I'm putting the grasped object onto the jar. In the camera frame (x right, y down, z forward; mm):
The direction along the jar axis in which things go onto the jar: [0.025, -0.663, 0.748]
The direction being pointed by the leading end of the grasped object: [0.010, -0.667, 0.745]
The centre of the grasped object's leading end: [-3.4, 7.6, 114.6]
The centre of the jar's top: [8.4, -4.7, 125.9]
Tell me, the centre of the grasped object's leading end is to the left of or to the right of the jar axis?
left
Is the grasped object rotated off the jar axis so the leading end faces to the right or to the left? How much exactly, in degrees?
left, 1 deg
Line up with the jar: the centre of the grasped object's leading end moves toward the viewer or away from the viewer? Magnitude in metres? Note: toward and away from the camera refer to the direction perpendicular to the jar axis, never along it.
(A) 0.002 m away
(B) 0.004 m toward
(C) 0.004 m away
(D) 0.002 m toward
D
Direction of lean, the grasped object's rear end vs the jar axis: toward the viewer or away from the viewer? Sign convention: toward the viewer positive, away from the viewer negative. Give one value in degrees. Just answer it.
0
